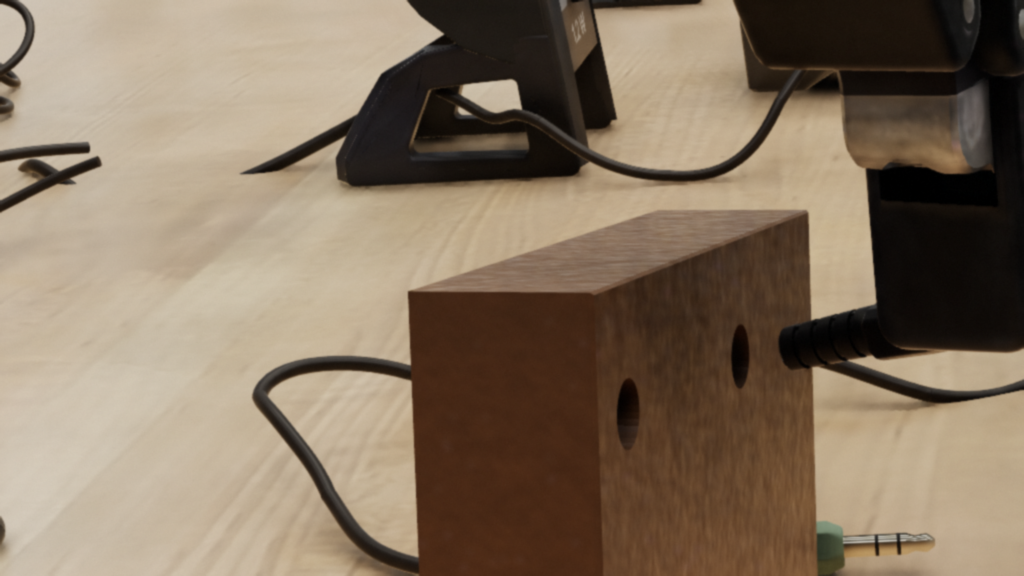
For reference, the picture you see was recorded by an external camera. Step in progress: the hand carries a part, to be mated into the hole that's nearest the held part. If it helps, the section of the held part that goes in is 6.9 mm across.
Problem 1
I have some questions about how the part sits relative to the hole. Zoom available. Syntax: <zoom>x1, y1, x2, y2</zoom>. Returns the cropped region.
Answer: <zoom>710, 200, 950, 440</zoom>
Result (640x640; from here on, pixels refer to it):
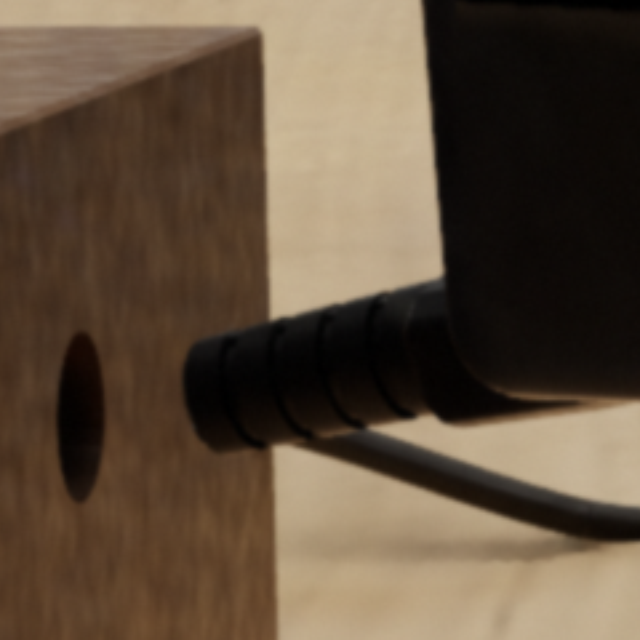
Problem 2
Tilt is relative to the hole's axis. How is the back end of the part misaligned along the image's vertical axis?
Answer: Tilted up
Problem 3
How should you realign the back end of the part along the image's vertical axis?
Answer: Tilt it down
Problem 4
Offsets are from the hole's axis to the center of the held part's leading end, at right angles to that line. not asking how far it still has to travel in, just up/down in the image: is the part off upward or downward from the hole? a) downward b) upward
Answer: b
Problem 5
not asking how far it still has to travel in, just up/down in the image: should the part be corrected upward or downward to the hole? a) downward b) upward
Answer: a
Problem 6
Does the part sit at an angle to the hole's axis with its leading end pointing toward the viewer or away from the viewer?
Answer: Away
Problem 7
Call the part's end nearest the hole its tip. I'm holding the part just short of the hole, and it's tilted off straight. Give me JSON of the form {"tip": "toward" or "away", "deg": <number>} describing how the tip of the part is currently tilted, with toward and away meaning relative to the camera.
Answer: {"tip": "away", "deg": 14}
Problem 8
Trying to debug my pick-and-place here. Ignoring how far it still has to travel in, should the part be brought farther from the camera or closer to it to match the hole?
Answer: Farther
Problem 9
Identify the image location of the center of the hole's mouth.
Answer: (81, 417)
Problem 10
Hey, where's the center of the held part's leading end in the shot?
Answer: (208, 398)
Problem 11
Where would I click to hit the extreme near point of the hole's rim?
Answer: (56, 417)
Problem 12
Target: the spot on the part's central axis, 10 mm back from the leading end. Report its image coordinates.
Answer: (373, 360)
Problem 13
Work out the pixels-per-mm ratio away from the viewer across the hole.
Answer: 5.2
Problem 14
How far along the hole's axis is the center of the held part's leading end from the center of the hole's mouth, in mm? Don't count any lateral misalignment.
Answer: 8 mm
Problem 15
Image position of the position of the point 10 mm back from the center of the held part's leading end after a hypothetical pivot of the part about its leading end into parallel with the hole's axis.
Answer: (393, 401)
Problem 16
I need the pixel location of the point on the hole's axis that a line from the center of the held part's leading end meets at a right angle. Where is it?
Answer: (220, 419)
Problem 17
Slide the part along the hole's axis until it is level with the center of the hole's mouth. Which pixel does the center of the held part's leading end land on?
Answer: (68, 397)
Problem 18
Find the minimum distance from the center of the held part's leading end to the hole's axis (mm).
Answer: 3
